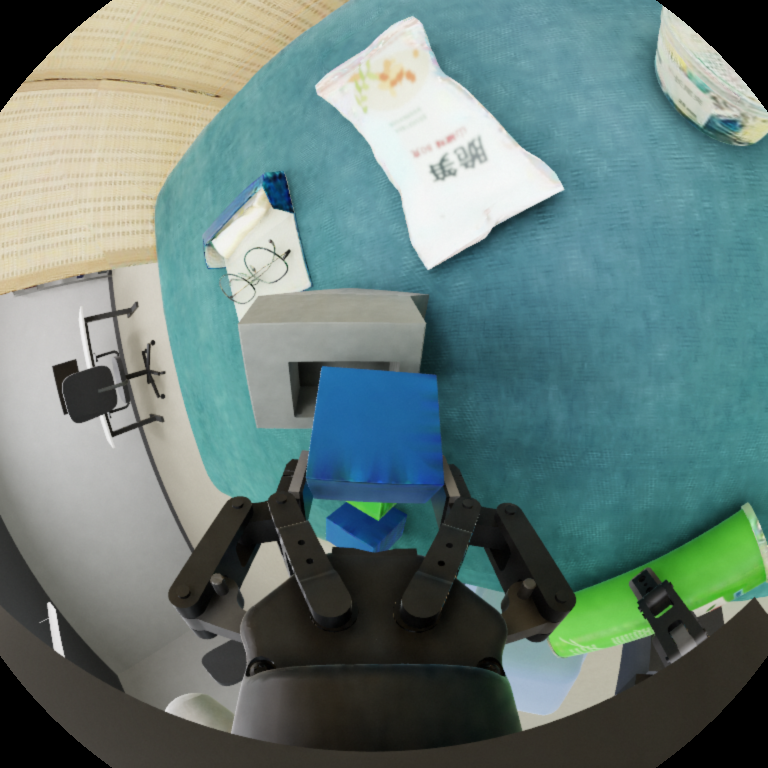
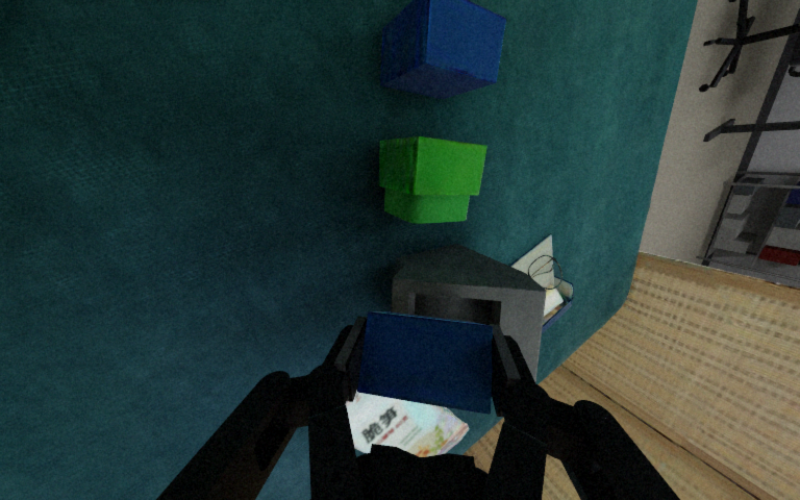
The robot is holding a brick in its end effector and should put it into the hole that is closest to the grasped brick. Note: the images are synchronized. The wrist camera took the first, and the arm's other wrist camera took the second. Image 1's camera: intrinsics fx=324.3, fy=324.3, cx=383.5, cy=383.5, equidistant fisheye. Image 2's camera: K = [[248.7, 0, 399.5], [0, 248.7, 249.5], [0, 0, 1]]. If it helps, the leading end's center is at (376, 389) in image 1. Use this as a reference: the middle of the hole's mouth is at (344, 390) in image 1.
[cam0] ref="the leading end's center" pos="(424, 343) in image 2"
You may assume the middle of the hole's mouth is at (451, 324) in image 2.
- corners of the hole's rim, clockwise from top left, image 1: (288, 361), (400, 361), (394, 416), (294, 417)
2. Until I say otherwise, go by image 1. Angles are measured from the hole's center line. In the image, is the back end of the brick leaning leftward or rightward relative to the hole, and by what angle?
Leftward, 7°
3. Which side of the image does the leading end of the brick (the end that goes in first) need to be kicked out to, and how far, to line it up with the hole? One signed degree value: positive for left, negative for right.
7°
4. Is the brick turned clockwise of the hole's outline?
Yes.
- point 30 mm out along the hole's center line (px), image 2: (451, 344)
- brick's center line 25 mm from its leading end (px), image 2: (423, 347)
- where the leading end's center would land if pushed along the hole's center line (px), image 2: (426, 334)
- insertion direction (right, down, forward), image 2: [0.21, -0.14, 0.97]
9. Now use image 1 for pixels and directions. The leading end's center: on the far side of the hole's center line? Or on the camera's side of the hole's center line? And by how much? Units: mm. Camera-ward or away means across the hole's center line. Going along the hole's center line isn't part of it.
8.8 mm to the camera's side
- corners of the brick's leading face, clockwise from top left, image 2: (384, 311), (469, 321), (467, 377), (378, 365)
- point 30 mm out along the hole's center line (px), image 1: (345, 421)
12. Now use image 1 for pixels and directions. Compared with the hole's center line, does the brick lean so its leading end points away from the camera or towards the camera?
towards
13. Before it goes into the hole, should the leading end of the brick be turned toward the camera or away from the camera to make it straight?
away
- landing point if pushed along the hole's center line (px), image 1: (374, 376)
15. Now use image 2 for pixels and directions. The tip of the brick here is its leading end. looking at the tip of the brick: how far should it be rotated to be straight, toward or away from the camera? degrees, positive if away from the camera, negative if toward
-23°
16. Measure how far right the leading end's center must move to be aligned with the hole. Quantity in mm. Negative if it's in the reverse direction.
+18.1
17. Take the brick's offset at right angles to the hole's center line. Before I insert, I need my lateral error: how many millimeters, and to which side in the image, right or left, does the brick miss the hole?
18.1 mm, left
